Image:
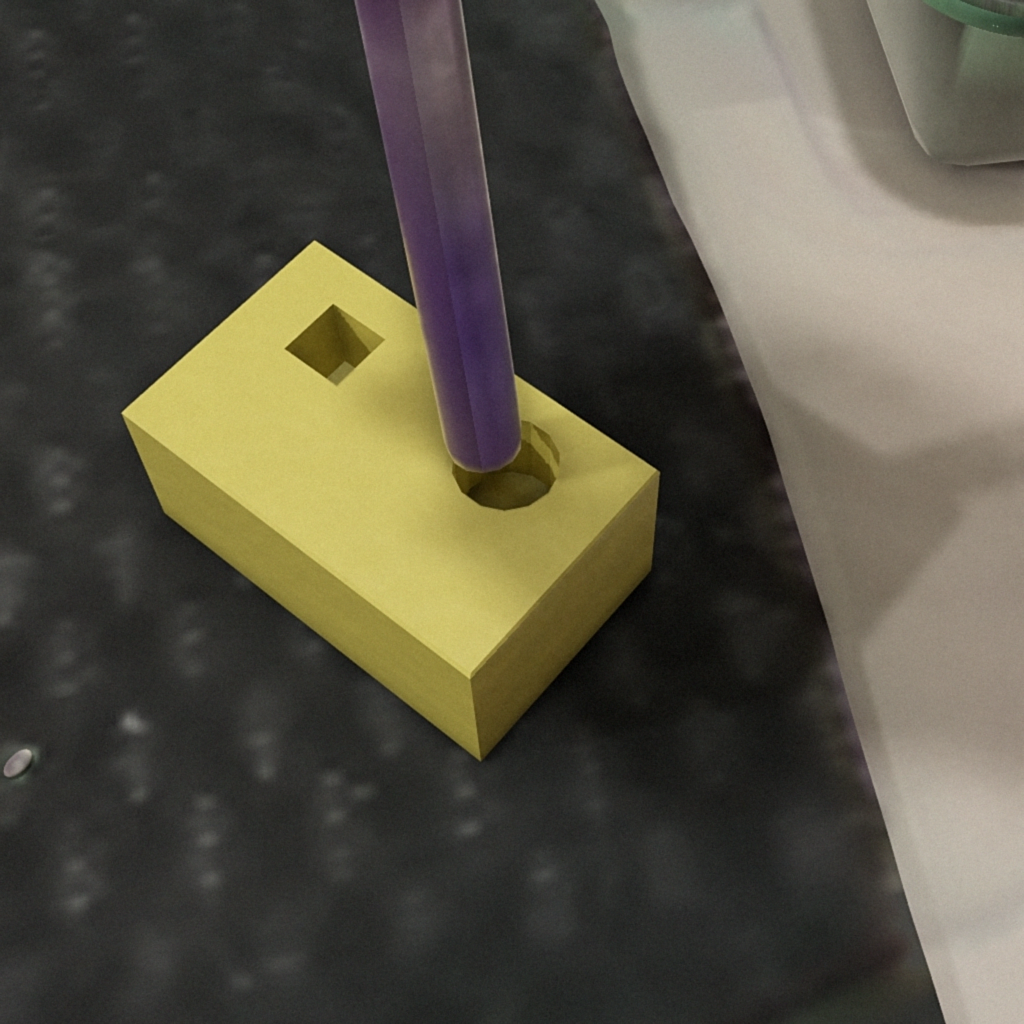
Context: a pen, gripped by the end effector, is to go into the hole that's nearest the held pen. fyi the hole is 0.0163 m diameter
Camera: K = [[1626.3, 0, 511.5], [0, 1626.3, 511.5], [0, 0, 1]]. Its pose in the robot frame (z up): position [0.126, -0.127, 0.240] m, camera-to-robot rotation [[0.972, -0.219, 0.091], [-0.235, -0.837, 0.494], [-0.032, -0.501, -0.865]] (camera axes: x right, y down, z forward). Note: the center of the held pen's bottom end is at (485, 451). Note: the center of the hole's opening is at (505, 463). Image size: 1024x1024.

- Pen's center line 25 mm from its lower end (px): (466, 334)
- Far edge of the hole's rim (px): (502, 417)
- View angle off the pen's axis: 40 degrees
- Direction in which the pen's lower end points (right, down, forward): [0.09, 0.60, 0.79]
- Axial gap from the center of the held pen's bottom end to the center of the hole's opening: 3.9 mm
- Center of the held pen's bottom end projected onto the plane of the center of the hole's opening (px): (486, 465)
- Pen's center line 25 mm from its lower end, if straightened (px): (477, 351)

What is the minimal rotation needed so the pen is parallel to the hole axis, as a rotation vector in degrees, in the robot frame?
[8, 2, 0]

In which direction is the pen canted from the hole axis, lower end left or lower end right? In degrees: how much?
Right, 3 degrees

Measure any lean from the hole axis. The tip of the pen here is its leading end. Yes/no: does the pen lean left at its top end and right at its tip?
yes

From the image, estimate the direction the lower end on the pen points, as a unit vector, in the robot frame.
[0.03, -0.13, -0.99]

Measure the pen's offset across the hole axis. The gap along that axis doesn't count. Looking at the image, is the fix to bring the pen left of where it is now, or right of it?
The fix is to bring it right.

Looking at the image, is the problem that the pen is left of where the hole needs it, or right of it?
It's left of it.

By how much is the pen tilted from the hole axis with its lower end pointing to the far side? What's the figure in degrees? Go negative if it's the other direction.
-7

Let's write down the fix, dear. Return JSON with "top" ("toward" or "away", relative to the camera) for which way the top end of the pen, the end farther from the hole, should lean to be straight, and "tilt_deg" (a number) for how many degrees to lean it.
{"top": "toward", "tilt_deg": 7}

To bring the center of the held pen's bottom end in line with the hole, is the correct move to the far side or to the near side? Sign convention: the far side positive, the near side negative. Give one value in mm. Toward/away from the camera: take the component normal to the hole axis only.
+0.1
